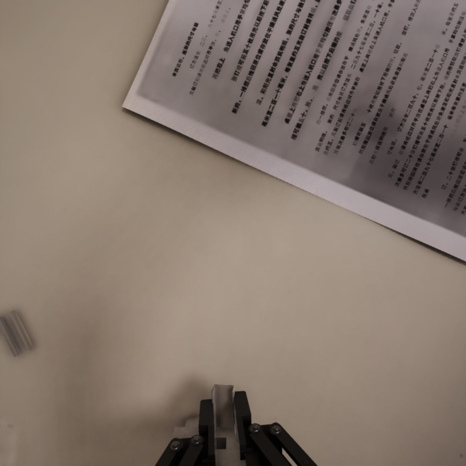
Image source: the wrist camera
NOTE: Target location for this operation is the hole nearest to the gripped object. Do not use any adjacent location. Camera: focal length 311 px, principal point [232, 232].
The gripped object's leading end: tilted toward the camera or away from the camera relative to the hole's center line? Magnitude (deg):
toward, 8°
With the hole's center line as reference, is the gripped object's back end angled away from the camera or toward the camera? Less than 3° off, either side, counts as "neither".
away
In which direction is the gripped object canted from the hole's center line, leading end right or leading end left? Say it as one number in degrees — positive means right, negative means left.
-1
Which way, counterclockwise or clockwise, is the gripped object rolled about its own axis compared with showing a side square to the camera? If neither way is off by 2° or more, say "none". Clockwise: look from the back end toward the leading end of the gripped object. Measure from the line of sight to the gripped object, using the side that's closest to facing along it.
clockwise
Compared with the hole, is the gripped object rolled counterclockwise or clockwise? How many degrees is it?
clockwise, 7°
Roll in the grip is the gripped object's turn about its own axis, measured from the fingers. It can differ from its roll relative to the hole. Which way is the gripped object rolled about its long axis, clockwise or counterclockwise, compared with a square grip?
clockwise
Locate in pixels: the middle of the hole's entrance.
[214, 443]
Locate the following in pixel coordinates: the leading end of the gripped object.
[225, 431]
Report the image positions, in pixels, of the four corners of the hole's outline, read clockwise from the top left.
[204, 437], [226, 437], [226, 449], [202, 449]
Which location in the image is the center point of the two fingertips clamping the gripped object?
[223, 404]
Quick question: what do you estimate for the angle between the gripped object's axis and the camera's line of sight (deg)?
49°
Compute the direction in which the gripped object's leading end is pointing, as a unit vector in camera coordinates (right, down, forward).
[0.05, 0.99, 0.15]
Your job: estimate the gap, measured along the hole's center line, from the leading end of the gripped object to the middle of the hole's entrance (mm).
8 mm
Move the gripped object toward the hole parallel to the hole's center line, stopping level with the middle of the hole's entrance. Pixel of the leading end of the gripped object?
[226, 441]
